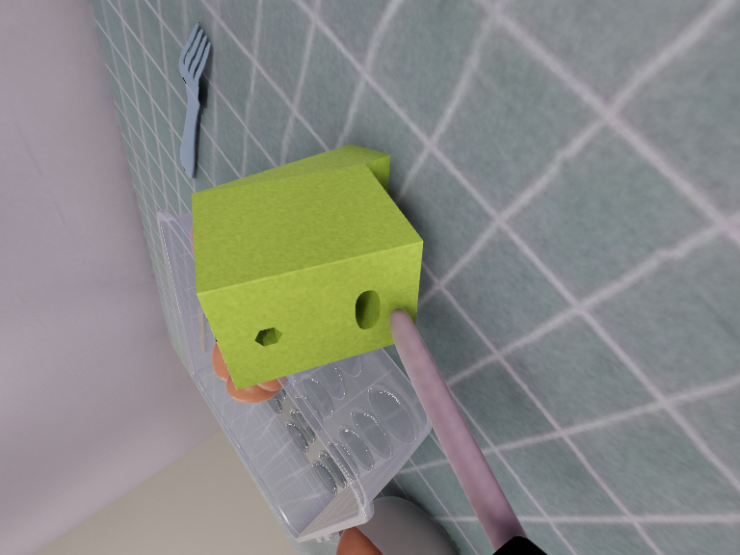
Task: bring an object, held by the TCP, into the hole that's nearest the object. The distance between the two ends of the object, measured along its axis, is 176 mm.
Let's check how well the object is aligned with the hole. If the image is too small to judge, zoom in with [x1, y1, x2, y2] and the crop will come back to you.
[270, 210, 500, 440]
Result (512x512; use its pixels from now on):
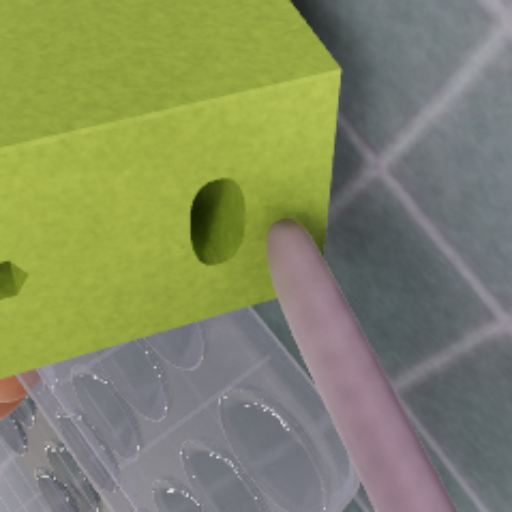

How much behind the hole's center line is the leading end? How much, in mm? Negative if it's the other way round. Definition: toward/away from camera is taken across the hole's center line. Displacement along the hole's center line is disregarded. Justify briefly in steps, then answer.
Leading end at [277, 233], hole at [218, 223]
Gap along the axis ≈ 2.0 mm
Pushed straight in, it lands at [272, 224]
Its miss has a component of 25.7 px away from the viewer
Scale that way ≈ 4.19 px/mm
Offset = 25.7 / 4.19 = 6.1 mm
So: 6.1

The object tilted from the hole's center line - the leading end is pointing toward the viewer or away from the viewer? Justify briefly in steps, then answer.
Leading end at [277, 233]
30 mm back along its center line: [355, 387]
If it were straight, that would be at [363, 391]
The difference has a component of 7.4 px toward the viewer
At about 3.74 px/mm, that's 7.4 / 3.74 = 2.0 mm
Its back end leans asin(2.0 / 30) = 4° that way, so its leading end points away from the viewer
So: Away

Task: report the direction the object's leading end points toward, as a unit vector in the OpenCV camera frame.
[-0.29, -0.60, 0.75]

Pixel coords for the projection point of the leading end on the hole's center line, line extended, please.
[222, 232]
